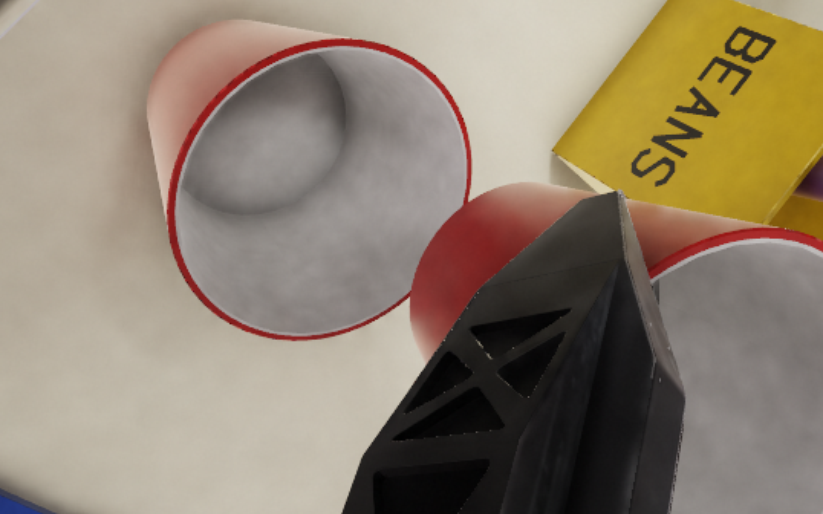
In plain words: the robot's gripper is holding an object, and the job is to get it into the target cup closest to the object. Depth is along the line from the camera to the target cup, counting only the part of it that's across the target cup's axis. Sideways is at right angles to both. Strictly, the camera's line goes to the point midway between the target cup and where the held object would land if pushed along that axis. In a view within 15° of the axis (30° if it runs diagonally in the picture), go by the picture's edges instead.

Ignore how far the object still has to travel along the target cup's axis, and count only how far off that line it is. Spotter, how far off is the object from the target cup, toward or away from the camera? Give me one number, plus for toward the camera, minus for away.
-16.8 mm
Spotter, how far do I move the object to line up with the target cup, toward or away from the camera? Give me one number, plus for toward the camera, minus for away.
+16.8 mm
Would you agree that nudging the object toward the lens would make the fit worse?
No
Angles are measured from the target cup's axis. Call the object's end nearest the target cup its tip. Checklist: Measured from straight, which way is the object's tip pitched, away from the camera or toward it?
The tip is pitched 6° away from the camera.
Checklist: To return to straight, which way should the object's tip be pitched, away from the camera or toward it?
The tip should be pitched 6° toward the camera.
